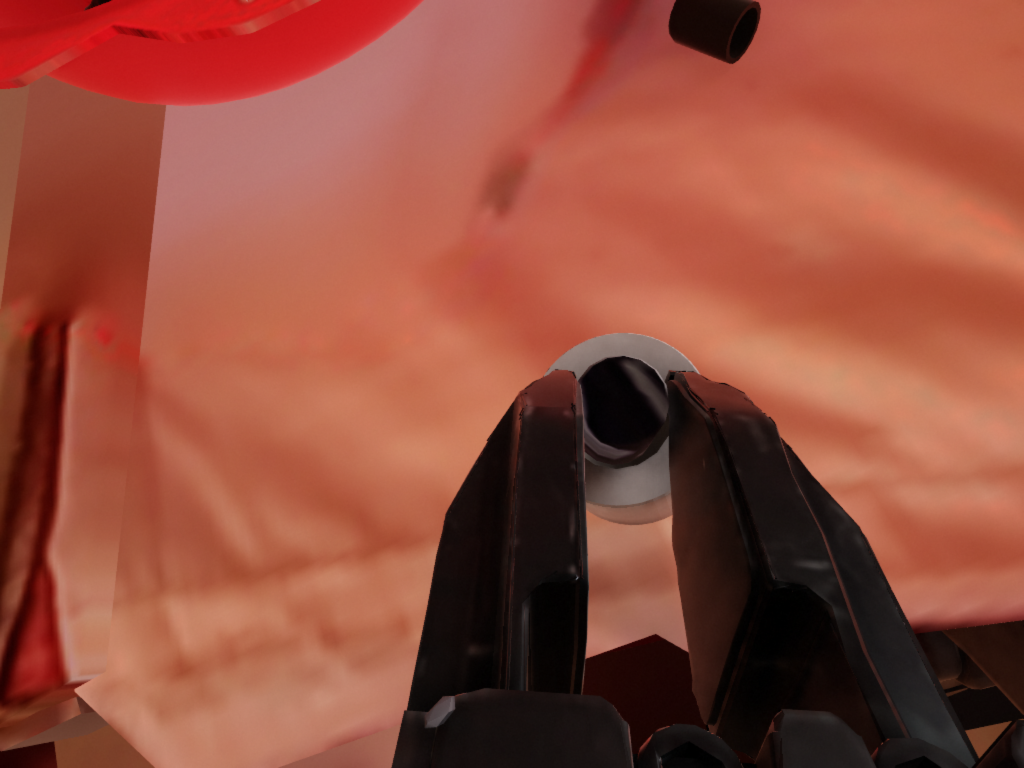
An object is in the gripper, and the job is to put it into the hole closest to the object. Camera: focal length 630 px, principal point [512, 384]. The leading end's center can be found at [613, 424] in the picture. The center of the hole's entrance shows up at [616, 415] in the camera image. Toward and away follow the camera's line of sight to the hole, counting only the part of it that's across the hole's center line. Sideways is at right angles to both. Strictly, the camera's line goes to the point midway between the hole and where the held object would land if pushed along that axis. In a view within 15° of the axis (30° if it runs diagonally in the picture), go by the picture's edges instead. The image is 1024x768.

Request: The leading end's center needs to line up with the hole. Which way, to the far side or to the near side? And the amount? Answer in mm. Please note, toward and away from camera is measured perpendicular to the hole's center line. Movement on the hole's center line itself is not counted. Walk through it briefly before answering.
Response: Leading end at [613, 424], hole at [616, 415]
Gap along the axis ≈ 5.5 mm
Pushed straight in, it lands at [617, 432]
Its miss has a component of 15.9 px to the near side
Scale that way ≈ 5.05 px/mm
Offset = 15.9 / 5.05 = 3.1 mm
Answer: 3.1 mm to the far side
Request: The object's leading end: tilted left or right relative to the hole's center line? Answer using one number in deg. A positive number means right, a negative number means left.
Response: -9
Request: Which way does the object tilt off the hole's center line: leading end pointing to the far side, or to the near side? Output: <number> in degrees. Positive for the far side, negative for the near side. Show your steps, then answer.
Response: Leading end at [613, 424]
20 mm back along its center line: [623, 394]
If it were straight, that would be at [596, 388]
The difference has a component of 15.1 px to the near side
At about 6.17 px/mm, that's 15.1 / 6.17 = 2.4 mm
Its back end leans asin(2.4 / 20) = 7° that way, so its leading end points to the far side
Answer: +7
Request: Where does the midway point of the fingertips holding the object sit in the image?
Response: [617, 378]
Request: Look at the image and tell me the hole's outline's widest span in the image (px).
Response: 109
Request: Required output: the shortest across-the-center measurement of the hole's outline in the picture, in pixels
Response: 102
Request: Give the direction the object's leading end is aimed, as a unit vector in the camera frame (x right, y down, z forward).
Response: [0.08, 0.29, 0.95]
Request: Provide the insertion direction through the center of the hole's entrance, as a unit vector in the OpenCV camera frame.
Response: [0.28, 0.33, 0.90]
